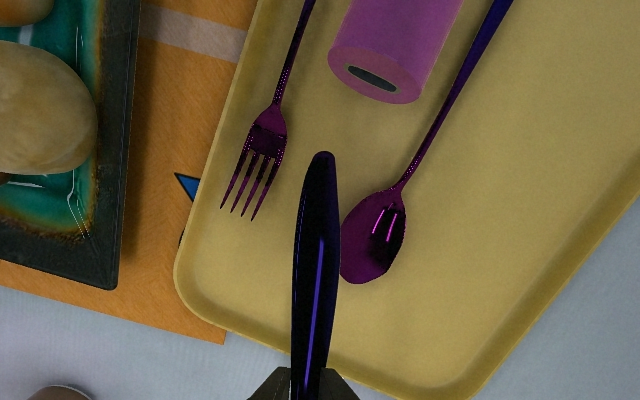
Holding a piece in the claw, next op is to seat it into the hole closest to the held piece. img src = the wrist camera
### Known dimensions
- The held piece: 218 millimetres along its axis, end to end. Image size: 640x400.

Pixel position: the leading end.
(324, 150)

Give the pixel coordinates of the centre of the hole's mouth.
(372, 79)

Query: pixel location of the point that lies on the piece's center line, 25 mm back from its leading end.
(319, 217)

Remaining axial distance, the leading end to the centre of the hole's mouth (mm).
31.1 mm

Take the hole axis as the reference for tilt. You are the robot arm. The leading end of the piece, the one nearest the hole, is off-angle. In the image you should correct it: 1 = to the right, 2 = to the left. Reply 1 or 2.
1

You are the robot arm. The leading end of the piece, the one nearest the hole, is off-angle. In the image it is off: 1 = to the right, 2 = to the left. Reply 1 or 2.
2

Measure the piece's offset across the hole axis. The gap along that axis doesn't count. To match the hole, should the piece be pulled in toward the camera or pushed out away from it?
Pushed out

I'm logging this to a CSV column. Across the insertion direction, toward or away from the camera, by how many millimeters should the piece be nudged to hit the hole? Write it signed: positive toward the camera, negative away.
-1.4

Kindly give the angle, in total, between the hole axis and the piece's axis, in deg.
20
